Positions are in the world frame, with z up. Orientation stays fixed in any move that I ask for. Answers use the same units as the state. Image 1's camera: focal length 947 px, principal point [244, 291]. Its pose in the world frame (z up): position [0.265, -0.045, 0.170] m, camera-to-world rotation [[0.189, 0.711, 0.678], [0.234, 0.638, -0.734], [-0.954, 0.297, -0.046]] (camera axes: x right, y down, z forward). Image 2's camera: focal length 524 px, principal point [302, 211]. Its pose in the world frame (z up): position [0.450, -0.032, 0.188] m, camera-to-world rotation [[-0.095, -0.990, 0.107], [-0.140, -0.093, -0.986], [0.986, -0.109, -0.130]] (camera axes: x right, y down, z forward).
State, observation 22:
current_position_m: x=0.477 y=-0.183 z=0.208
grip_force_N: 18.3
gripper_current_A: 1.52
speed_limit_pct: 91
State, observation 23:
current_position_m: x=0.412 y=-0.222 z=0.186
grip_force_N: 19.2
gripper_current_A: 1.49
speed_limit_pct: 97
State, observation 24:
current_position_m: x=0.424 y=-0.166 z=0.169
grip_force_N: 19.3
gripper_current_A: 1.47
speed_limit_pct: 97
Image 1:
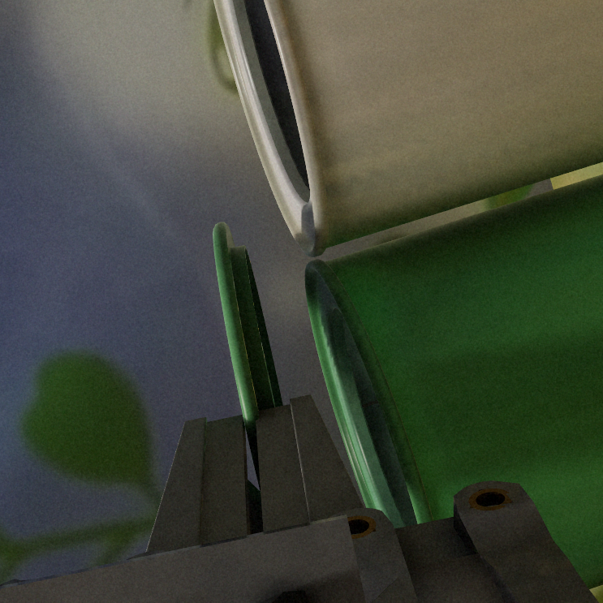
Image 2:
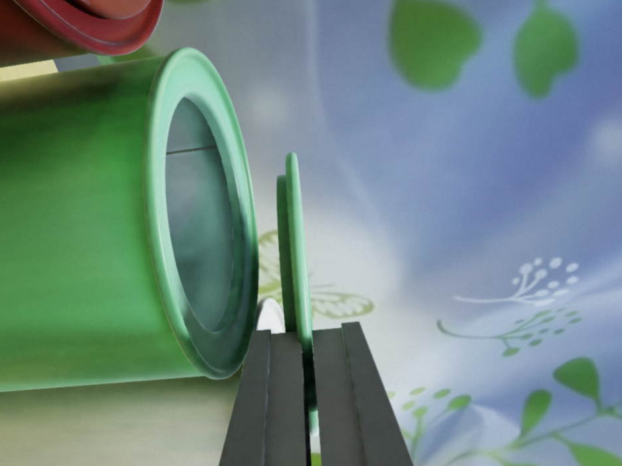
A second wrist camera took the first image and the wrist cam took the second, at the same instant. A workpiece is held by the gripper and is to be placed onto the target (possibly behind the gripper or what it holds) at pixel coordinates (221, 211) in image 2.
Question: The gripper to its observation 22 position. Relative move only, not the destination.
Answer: x=0.053 y=-0.017 z=0.039
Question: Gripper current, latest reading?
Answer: 1.47 A
